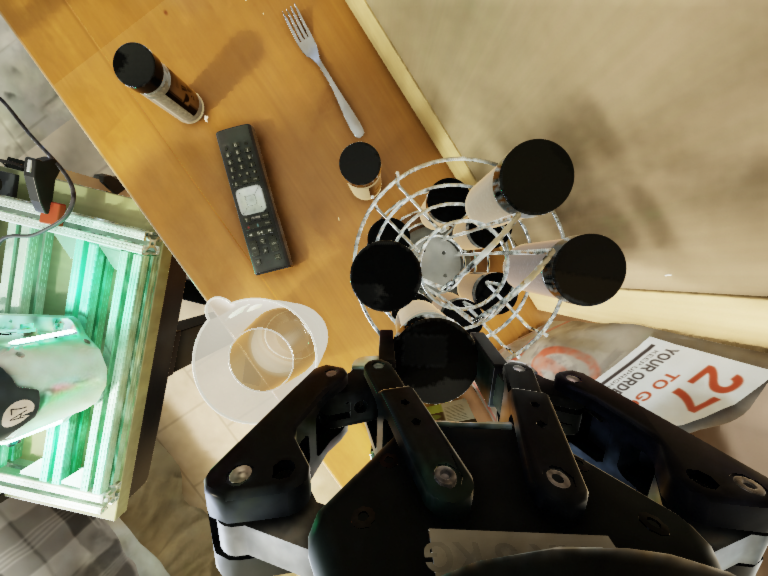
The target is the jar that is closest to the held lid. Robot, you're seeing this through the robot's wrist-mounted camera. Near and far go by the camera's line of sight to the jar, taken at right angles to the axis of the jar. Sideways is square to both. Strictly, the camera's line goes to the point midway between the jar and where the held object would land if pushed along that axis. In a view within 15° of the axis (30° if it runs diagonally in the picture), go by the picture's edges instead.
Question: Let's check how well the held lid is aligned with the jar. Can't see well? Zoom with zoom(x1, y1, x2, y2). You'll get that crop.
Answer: zoom(360, 270, 500, 410)
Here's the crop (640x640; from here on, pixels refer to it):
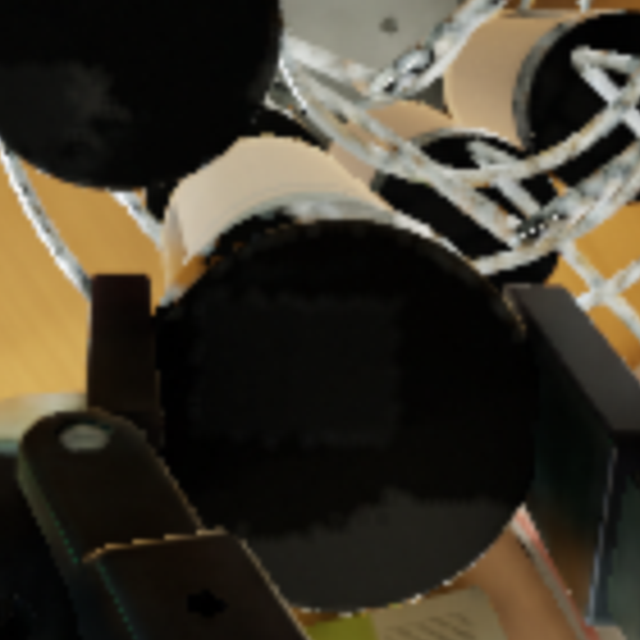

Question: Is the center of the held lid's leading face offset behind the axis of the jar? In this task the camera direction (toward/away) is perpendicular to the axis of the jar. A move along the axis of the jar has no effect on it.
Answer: no

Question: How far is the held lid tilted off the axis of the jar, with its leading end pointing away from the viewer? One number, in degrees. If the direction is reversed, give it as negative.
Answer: 0

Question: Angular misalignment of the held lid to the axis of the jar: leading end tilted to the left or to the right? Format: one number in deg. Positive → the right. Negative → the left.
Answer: 0

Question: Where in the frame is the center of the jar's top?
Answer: x=316, y=331

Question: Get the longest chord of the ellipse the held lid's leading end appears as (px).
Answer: 378

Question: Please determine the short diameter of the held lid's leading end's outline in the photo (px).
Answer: 365

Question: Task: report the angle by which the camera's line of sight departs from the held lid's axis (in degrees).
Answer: 19

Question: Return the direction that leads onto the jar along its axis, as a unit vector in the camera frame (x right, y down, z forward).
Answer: [0.01, -0.09, 1.00]

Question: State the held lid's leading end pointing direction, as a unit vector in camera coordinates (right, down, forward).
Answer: [0.02, -0.08, 1.00]

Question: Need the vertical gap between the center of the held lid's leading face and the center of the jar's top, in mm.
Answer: 41.3

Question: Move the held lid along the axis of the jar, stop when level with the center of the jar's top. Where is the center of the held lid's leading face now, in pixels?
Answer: x=286, y=301
